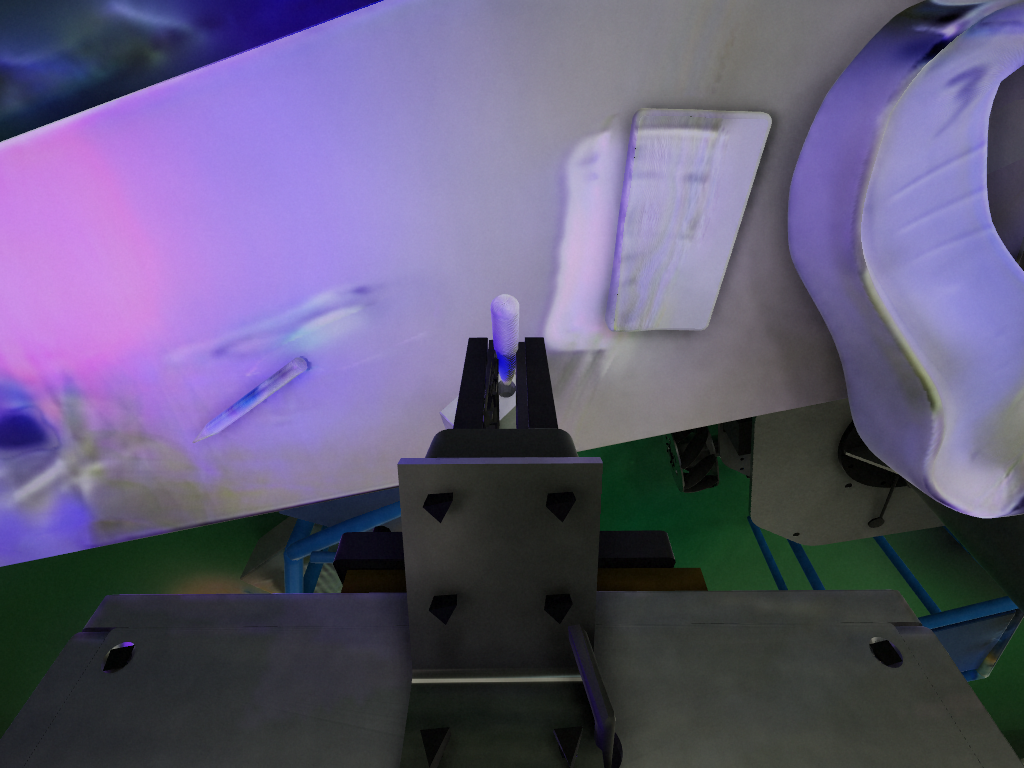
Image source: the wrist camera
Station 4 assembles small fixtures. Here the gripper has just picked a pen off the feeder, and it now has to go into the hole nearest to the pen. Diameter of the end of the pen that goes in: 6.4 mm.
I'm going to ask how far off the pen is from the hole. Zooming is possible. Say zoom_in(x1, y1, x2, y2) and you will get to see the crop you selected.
zoom_in(450, 330, 580, 460)
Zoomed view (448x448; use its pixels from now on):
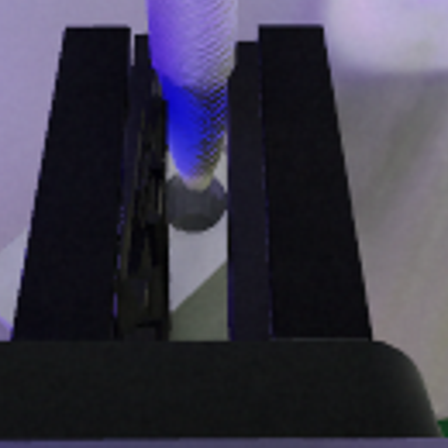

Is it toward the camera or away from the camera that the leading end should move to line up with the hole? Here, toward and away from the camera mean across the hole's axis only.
away

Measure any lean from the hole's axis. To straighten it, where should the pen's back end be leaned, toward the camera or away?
It should be leaned away from the camera.
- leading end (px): (197, 179)
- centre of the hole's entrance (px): (193, 200)
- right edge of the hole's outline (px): (227, 201)
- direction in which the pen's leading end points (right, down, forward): [0.00, 0.34, 0.94]
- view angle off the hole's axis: 22°
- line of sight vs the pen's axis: 20°
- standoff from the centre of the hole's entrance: 24.0 mm
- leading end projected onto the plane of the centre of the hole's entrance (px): (195, 252)
